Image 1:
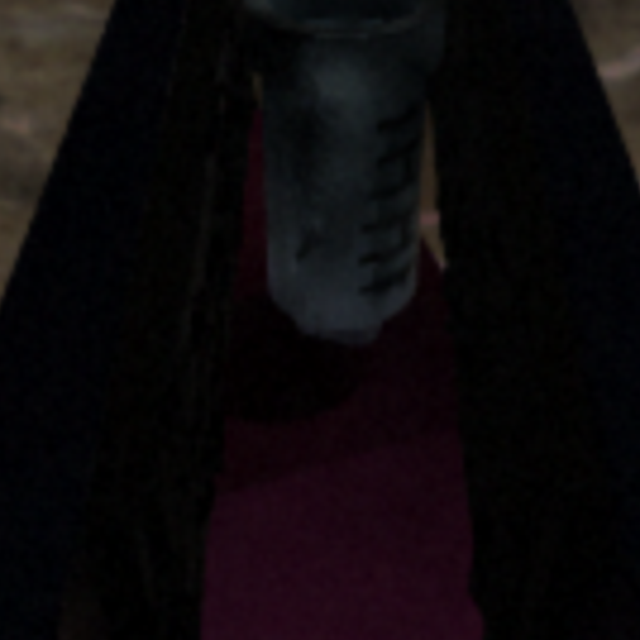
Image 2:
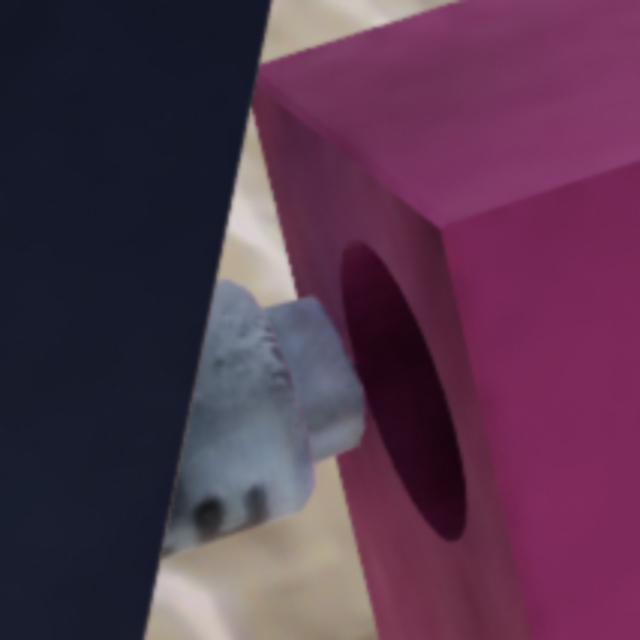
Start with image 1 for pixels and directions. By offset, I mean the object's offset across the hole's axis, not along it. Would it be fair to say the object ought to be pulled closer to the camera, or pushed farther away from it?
pulled

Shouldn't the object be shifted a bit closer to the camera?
Yes

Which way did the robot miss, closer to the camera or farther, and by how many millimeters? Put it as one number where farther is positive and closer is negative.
+1.7 mm

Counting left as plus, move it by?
5.8 mm

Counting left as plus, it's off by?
-5.8 mm

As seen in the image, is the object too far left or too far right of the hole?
Too far right
